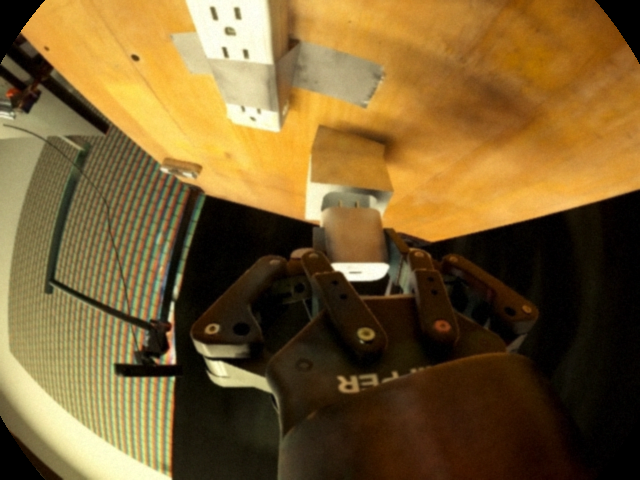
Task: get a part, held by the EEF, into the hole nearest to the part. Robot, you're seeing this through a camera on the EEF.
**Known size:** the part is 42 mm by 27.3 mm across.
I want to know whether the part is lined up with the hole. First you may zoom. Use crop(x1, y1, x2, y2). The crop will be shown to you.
crop(280, 140, 420, 280)
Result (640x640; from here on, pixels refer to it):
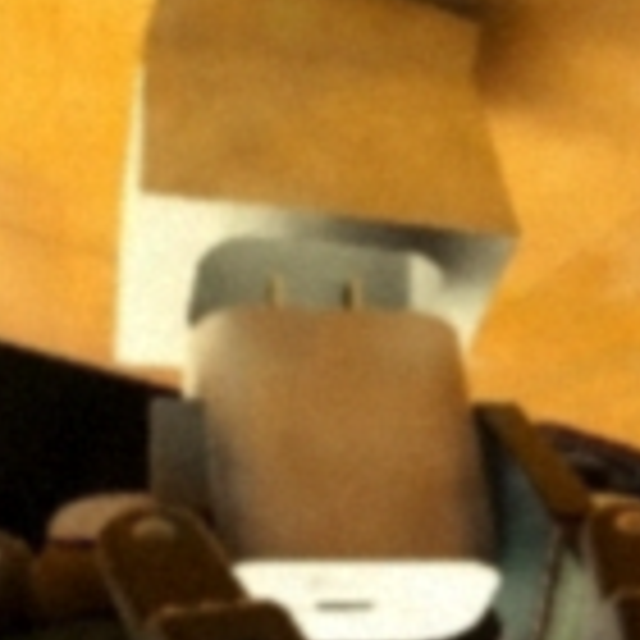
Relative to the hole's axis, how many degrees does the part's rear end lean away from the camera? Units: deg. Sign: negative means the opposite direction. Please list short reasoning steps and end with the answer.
Leading end at (311, 282)
50 mm back along its center line: (339, 557)
If it were straight, that would be at (338, 541)
The difference has a component of 17.3 px away from the camera
At about 3.78 px/mm, that's 17.3 / 3.78 = 4.6 mm
Its rear end leans asin(4.6 / 50) = 5° that way, so its leading end points towards the camera
Answer: 5
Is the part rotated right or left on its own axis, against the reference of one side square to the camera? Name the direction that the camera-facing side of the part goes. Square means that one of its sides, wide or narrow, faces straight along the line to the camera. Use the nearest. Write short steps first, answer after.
Across its leading end, its midline runs from (268, 280) to (353, 283)
Square to the camera, that would run from (268, 287) to (354, 277)
So it's rolled about 13° right
Answer: Right
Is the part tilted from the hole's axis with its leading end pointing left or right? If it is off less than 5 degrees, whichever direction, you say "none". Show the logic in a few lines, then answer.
Leading end at (311, 282)
50 mm back along its center line: (339, 557)
If it were straight, that would be at (338, 541)
The difference has a component of 0.2 px left
At about 7.21 px/mm, that's 0.2 / 7.21 = 0.0 mm
Its rear end leans asin(0.0 / 50) = 0° that way
Answer: none
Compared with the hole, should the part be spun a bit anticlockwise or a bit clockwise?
clockwise
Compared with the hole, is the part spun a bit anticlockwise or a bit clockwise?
anticlockwise
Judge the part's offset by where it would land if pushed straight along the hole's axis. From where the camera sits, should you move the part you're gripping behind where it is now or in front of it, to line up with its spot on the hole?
Behind
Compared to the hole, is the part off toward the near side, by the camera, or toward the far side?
Toward the near side, 9.2 mm.
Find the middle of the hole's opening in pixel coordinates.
(314, 302)
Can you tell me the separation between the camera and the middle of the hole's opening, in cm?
19.9 cm
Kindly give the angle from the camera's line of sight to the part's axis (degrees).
50
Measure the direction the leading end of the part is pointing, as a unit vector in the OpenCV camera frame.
[-0.02, -0.85, 0.52]
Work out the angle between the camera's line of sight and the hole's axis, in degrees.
46
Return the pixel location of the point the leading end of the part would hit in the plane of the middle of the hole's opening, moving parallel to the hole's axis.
(309, 264)
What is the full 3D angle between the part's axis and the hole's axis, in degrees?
5
